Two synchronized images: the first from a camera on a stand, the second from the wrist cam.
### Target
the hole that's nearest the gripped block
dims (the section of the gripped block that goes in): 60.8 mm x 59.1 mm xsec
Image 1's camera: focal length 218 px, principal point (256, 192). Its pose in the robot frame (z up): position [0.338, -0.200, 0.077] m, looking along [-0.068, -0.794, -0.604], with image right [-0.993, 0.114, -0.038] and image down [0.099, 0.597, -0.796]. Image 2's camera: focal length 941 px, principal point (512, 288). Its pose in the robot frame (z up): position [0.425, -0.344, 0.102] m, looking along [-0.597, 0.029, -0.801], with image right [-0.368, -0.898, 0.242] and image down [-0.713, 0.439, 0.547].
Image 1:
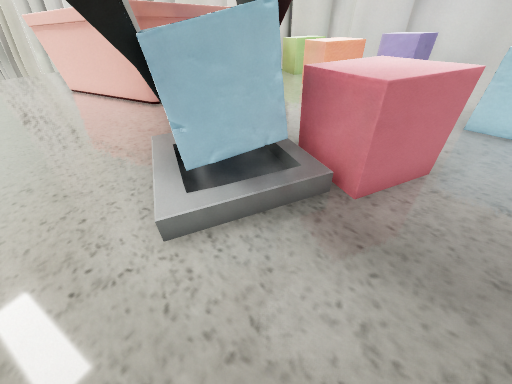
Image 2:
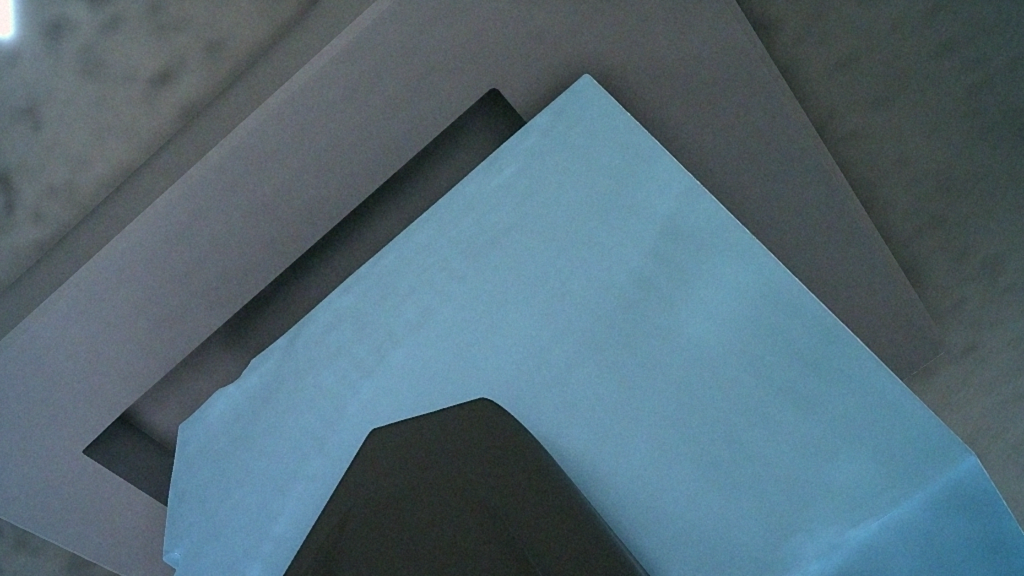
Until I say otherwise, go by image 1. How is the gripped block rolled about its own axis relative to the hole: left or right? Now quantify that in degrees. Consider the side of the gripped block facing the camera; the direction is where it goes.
left, 1°
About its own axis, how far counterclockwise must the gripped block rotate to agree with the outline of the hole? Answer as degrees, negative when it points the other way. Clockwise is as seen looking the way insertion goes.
1
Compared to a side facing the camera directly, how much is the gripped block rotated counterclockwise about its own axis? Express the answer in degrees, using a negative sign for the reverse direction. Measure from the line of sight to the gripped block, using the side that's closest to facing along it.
9
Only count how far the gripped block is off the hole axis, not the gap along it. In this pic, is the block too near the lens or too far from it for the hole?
Too far
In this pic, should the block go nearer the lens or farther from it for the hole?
Nearer
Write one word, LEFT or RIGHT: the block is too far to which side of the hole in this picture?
LEFT
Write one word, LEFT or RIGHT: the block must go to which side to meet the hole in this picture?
RIGHT
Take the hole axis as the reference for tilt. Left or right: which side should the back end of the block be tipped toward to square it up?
Right
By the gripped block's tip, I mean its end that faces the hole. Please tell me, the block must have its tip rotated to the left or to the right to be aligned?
To the left.
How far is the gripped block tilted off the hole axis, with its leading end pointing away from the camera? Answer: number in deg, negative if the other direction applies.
0
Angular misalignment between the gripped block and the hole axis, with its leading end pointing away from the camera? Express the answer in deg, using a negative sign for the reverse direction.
0
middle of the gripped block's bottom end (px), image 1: (225, 136)
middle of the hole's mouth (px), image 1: (230, 153)
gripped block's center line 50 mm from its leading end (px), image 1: (201, 45)
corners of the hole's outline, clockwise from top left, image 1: (172, 144), (258, 128), (301, 165), (184, 195)
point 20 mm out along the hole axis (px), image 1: (226, 122)
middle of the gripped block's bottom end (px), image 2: (538, 422)
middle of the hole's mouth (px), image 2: (458, 428)
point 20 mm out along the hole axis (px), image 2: (493, 549)
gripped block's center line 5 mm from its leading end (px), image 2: (547, 447)
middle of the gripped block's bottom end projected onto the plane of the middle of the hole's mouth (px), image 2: (522, 383)
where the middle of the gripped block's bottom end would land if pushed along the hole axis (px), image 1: (226, 147)
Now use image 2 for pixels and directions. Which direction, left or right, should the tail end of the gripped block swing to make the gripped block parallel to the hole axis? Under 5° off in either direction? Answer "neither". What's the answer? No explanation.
neither
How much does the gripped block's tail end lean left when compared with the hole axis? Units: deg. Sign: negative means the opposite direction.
2
